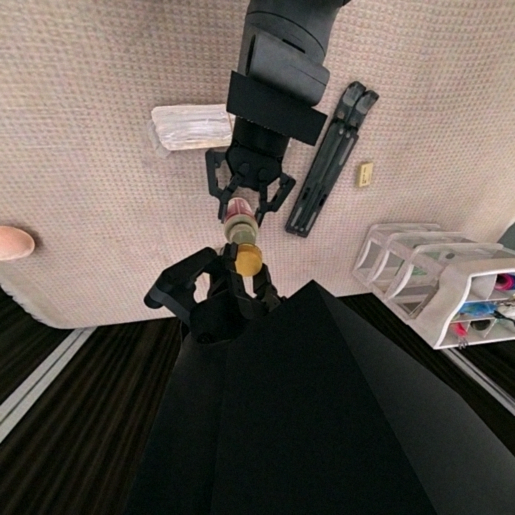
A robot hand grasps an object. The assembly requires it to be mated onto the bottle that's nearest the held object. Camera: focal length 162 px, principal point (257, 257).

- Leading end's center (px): (246, 256)
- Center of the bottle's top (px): (243, 241)
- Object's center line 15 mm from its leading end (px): (245, 263)
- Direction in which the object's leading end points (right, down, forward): [0.03, -0.59, 0.80]
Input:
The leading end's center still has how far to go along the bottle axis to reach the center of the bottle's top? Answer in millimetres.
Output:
Hard to tell at this size: about 0 to 23 mm. A closer look would settle it.
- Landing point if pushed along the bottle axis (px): (245, 249)
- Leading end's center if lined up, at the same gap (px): (243, 248)
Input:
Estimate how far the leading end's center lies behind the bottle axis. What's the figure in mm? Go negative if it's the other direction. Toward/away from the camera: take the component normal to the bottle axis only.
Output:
11
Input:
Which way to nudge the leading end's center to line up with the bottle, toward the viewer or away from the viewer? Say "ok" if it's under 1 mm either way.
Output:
Toward
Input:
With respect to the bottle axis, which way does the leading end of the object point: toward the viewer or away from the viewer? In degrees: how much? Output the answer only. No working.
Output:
Toward, 5°
